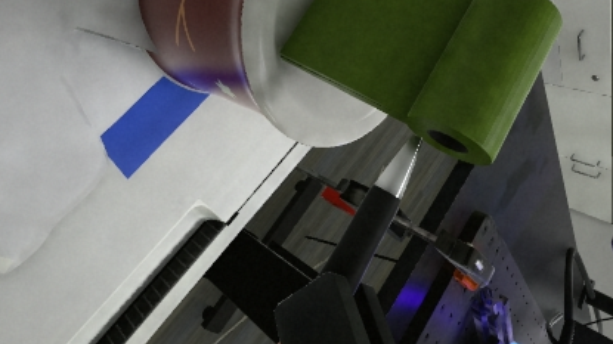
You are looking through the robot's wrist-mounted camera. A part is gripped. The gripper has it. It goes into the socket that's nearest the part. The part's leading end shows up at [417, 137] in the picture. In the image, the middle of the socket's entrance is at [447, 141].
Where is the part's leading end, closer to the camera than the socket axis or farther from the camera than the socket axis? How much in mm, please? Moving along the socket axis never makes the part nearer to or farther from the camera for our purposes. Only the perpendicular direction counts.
5 mm farther
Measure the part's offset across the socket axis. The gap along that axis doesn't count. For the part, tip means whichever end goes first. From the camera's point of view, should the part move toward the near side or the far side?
Toward the near side.
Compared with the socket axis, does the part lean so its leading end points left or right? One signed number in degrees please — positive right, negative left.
0
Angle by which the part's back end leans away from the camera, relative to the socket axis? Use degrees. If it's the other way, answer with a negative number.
4
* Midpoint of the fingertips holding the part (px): [324, 295]
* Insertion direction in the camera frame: [0.50, -0.84, 0.20]
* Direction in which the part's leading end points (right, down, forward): [0.50, -0.86, 0.13]
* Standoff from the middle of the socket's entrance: 2 mm
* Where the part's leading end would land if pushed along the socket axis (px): [420, 132]
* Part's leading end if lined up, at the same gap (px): [444, 146]
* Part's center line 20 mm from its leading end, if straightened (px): [385, 194]
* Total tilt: 4°
